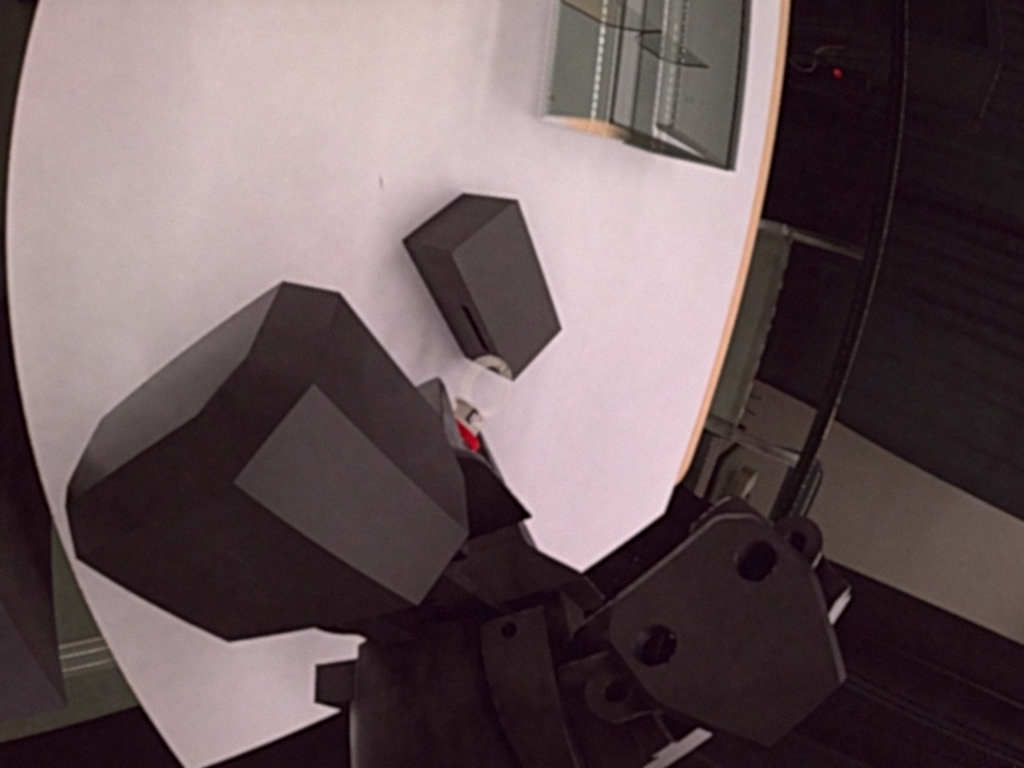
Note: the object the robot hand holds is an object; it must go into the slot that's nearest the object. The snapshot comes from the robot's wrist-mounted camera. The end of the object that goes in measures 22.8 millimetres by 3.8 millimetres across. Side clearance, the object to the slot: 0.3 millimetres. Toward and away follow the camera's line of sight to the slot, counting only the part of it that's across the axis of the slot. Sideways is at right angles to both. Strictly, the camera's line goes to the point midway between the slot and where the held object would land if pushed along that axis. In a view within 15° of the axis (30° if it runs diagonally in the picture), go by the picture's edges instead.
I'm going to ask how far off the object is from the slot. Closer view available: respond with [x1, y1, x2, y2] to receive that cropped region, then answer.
[390, 250, 560, 420]
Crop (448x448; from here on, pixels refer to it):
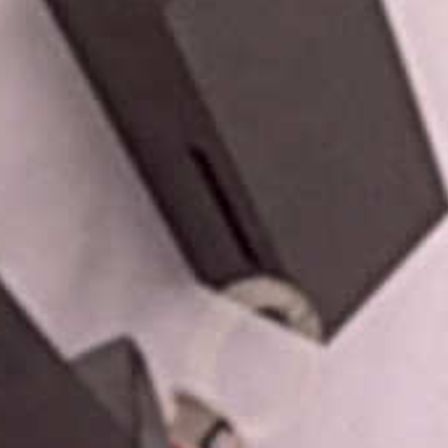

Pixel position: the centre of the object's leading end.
[303, 303]

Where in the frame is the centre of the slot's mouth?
[226, 208]

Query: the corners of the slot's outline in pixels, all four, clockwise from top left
[184, 142], [205, 150], [265, 271], [244, 261]

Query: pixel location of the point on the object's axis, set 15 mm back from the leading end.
[240, 383]

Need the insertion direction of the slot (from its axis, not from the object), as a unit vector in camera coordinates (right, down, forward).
[0.64, -0.69, 0.34]

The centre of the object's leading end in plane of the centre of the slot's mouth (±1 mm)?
Yes

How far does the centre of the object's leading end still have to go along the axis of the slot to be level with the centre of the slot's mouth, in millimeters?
0.8 mm

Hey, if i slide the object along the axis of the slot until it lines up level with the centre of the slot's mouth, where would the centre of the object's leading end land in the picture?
[307, 299]

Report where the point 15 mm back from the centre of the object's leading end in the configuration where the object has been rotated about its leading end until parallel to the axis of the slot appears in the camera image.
[232, 377]

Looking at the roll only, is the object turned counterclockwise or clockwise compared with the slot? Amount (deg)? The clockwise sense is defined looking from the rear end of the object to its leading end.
8° counterclockwise

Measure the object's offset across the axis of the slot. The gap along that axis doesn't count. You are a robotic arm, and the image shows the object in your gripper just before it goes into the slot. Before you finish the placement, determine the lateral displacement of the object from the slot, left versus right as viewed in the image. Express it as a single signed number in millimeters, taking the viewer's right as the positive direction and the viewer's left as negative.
+16.9 mm

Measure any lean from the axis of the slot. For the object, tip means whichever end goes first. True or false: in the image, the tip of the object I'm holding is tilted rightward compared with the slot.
False

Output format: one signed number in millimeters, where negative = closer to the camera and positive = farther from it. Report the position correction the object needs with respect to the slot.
-2.5

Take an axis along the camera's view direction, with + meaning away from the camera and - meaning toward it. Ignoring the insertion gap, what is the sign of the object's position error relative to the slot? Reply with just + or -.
+
